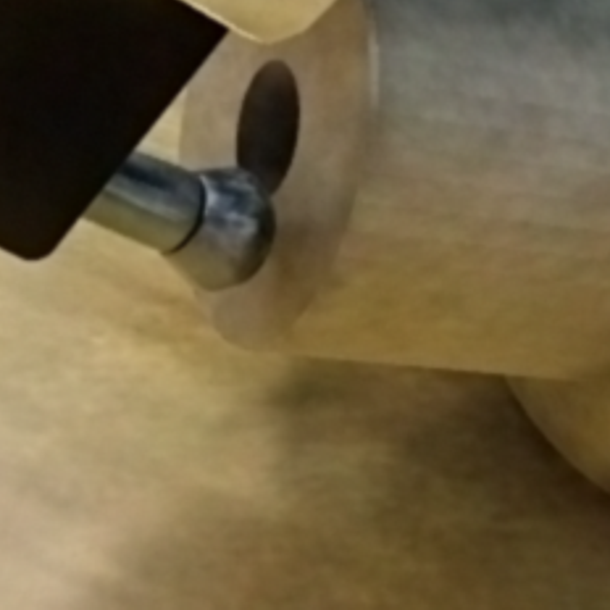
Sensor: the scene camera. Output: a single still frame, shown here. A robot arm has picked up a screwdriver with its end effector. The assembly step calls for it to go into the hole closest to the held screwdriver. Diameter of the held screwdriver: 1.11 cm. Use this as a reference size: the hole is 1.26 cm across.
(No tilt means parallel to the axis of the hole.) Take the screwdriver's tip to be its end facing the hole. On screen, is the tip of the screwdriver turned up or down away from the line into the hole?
down
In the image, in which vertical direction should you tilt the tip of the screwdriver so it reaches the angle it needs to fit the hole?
Up
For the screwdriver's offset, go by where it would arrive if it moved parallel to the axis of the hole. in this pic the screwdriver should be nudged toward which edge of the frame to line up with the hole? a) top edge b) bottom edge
a
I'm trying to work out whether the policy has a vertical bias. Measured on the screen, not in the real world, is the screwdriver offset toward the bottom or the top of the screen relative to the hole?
Bottom
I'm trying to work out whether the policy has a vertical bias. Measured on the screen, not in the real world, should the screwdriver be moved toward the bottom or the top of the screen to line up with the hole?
Top
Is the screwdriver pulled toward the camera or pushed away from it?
pulled
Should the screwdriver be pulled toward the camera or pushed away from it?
pushed
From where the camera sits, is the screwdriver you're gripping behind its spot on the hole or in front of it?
In front
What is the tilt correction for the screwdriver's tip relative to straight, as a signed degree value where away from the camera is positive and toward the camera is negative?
-10°
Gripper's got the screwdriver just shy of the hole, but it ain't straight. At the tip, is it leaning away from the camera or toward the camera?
Away
